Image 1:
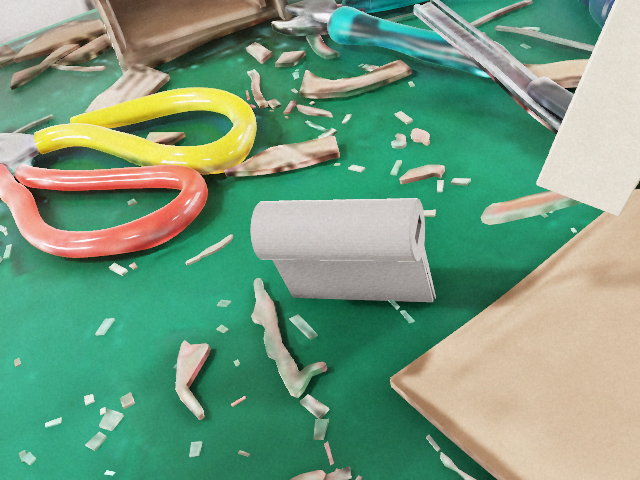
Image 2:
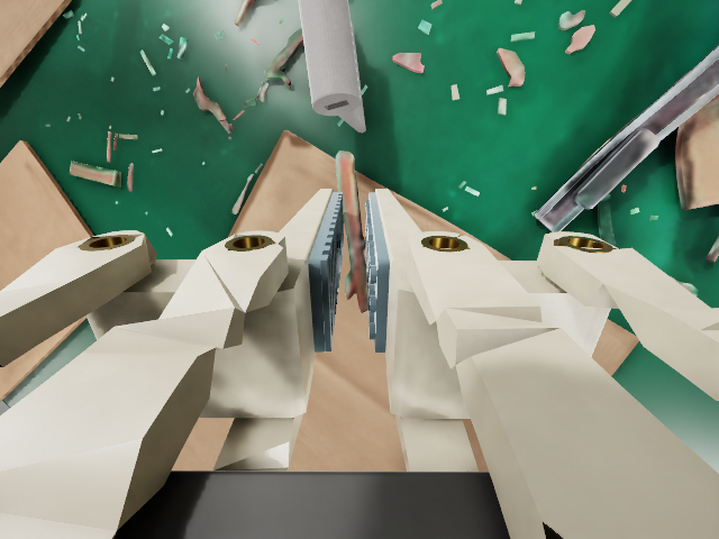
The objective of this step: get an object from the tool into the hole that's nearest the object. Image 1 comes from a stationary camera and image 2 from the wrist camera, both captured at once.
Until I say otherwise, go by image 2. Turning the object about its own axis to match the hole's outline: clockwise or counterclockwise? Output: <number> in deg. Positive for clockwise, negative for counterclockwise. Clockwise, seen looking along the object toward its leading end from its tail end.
-9
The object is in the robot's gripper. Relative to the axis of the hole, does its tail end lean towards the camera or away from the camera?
towards
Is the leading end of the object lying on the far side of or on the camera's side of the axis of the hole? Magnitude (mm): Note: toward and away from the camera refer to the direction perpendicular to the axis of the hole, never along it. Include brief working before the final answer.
Image 2: leading end at x=343, y=151, hole at x=336, y=105
Image 1: leading end at x=482, y=217, hole at x=418, y=230
Let g be the gap along the axis, d the offset away from image 2's camera, and s the offset to the right in image 2
s ≈ 0.2 mm
In image 2 it looks 14.7 mm out along the axis: 0.91 g + 0.41 d = 14.7
In image 1 it looks -3.4 mm across the axis (down is positive): 0.86 d - 0.5 s = -3.4
Solving: g = 17.9 mm, d = -3.8 mm
So: 3.8 mm to the camera's side
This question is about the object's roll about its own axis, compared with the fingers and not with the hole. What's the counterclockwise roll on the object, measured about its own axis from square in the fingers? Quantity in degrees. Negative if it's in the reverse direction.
+10
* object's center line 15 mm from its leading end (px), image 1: x=537, y=204
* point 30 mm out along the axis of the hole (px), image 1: x=529, y=229
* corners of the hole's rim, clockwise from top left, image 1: x=419, y=213, x=421, y=222, x=417, y=246, x=414, y=237
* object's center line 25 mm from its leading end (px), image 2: x=351, y=216
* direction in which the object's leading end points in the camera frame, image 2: [-0.12, -0.97, 0.20]
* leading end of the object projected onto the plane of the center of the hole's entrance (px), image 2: x=336, y=100
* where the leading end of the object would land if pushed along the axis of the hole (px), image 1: x=416, y=217
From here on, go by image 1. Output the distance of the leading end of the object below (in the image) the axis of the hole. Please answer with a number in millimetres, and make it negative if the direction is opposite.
-3.4
